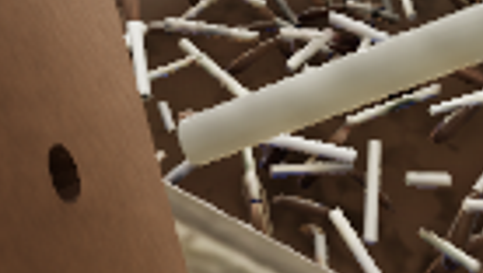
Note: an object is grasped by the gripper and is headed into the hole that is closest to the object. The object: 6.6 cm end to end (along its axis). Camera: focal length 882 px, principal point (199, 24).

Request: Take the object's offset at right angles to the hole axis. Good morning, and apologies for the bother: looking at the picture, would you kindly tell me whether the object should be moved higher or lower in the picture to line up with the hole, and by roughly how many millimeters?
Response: Higher, by 1 mm
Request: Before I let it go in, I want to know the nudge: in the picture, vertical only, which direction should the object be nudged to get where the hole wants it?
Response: Up
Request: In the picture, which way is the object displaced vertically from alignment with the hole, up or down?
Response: Down
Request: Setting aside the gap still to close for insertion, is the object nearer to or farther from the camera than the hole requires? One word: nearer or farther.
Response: farther
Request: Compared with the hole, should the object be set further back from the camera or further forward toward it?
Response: Further forward
